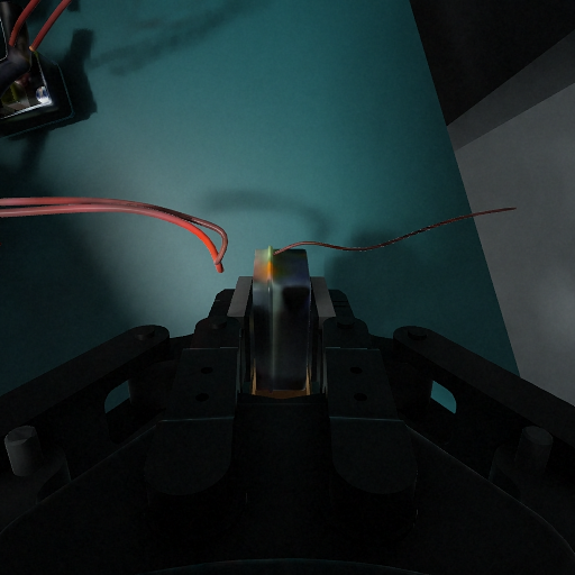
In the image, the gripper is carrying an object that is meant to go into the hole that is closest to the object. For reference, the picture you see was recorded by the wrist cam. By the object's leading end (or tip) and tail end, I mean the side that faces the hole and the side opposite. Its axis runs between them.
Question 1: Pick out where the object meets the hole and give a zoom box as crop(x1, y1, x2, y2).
crop(110, 70, 460, 420)
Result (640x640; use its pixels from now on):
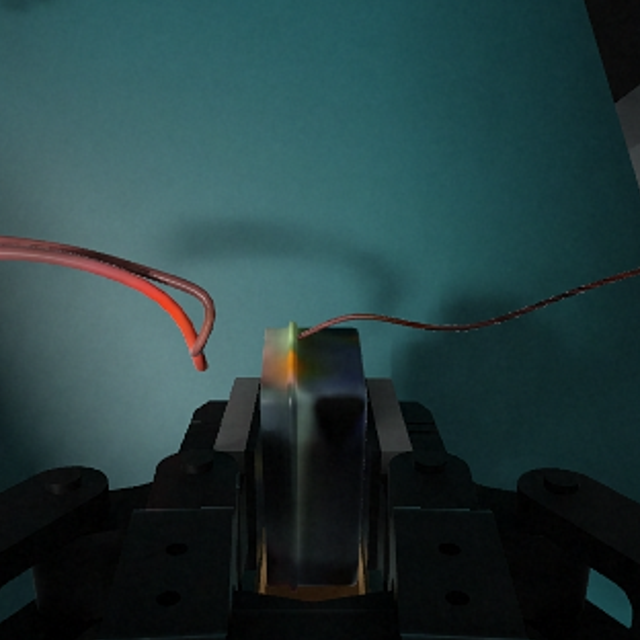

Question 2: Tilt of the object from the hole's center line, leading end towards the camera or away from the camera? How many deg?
Away, 8°
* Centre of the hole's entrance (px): (312, 569)
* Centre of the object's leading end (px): (310, 549)
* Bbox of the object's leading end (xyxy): [267, 508, 355, 598]
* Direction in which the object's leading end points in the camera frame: [-0.01, 0.83, 0.55]
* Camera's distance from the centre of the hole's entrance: 17.1 cm
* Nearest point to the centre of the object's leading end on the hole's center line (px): (311, 549)
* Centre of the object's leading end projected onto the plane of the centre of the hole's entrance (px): (310, 570)
